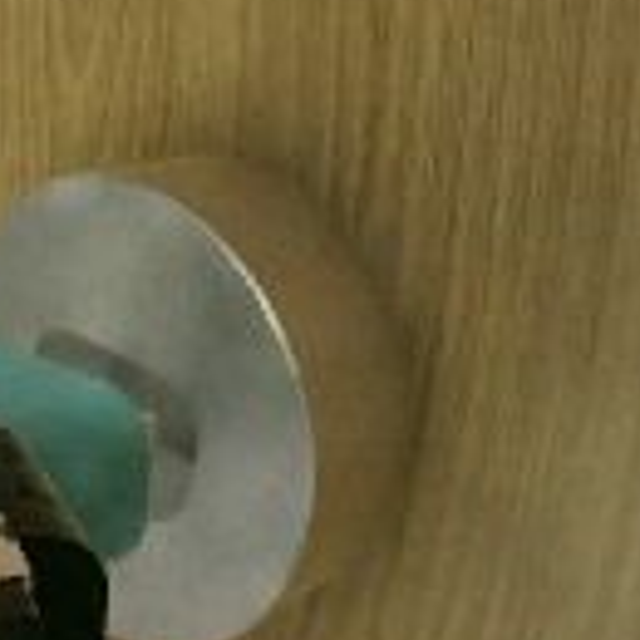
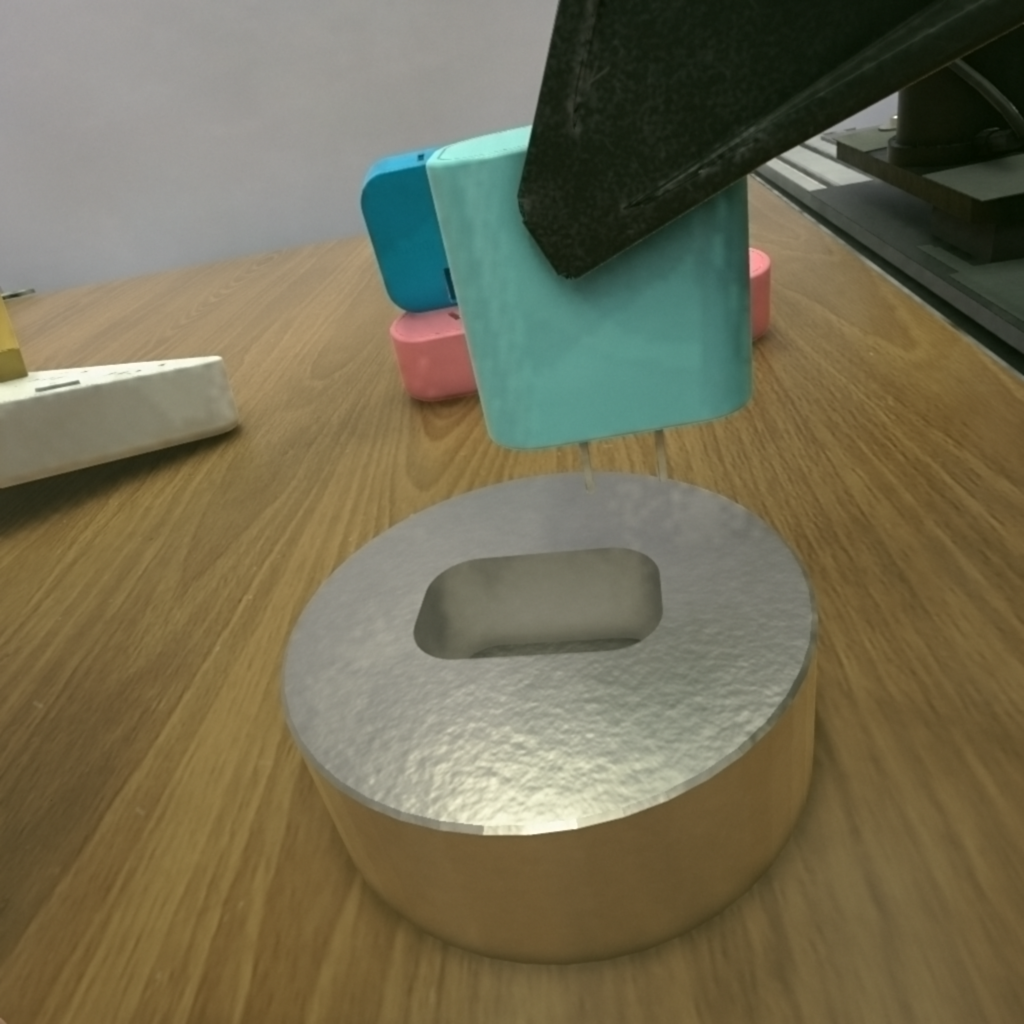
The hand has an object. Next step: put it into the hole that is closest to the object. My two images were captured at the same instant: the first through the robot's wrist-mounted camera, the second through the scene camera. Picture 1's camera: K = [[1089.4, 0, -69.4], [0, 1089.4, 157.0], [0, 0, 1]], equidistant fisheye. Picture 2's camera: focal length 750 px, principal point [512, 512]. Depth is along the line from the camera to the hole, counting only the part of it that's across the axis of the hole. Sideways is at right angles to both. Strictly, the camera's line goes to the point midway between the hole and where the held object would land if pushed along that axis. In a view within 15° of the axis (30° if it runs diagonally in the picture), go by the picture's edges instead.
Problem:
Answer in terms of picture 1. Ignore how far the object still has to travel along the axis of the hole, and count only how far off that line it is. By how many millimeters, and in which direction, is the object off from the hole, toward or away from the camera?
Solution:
21.9 mm toward the camera
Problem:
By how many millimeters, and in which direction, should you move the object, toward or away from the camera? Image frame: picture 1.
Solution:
21.9 mm away from the camera
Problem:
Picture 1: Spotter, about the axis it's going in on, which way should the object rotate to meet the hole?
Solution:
Clockwise
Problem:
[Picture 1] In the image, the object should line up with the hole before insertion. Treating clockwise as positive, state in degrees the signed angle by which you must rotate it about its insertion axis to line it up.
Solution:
+6°
